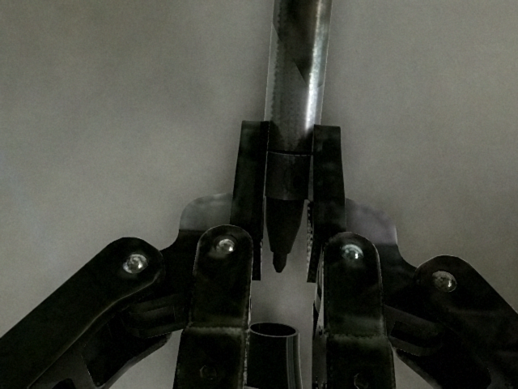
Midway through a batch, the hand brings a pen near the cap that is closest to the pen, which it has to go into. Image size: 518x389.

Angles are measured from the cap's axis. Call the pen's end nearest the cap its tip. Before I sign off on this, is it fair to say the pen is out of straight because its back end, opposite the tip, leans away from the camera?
No
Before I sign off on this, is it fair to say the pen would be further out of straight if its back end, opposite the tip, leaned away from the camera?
No
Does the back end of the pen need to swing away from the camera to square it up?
Yes
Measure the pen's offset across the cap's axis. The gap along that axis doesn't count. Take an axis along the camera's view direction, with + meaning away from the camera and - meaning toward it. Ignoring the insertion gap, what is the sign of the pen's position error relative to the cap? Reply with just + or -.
-
